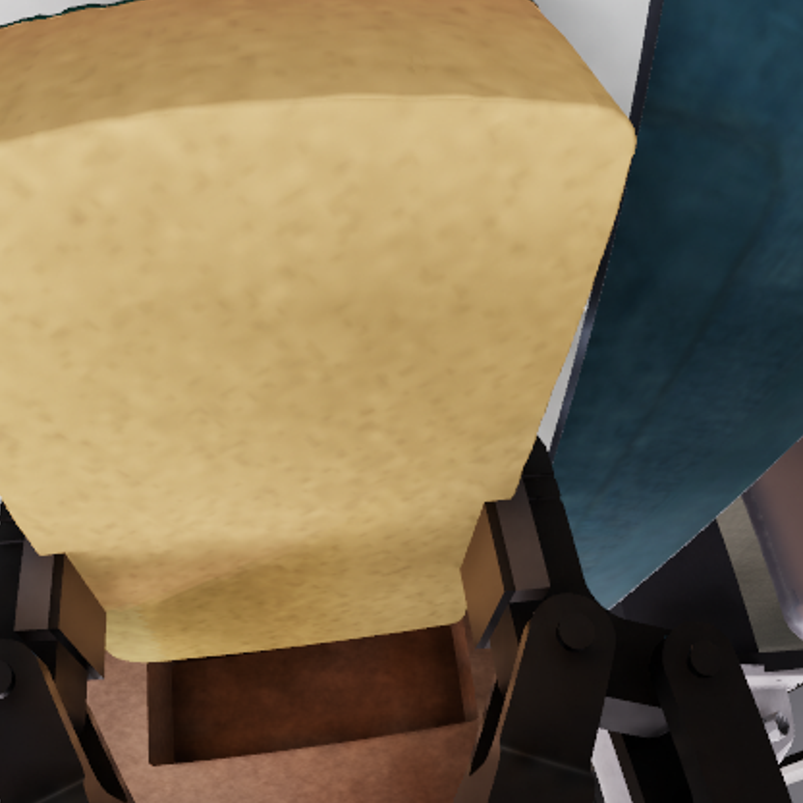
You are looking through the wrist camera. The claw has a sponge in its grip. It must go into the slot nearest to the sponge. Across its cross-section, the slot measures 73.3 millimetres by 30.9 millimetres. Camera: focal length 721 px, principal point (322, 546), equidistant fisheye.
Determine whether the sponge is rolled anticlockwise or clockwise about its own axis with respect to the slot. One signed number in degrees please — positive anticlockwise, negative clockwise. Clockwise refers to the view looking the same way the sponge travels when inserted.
0
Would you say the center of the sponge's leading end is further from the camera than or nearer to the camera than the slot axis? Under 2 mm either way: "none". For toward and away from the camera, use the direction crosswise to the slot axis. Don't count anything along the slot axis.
further
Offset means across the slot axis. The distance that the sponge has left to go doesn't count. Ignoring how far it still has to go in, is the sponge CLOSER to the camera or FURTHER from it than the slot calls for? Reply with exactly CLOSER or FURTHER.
FURTHER
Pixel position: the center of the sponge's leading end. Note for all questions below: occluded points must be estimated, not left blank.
(286, 581)
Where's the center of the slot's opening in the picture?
(306, 678)
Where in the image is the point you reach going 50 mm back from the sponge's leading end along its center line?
(271, 437)
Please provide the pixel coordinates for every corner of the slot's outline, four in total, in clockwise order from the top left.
(143, 636), (457, 588), (485, 718), (149, 766)
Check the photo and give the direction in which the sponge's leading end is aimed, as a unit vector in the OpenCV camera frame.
[0.00, 0.46, 0.89]
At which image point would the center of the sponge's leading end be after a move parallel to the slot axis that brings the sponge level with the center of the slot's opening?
(295, 610)
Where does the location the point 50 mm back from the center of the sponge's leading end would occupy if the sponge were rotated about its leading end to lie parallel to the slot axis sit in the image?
(243, 439)
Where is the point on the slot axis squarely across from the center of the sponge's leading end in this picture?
(298, 654)
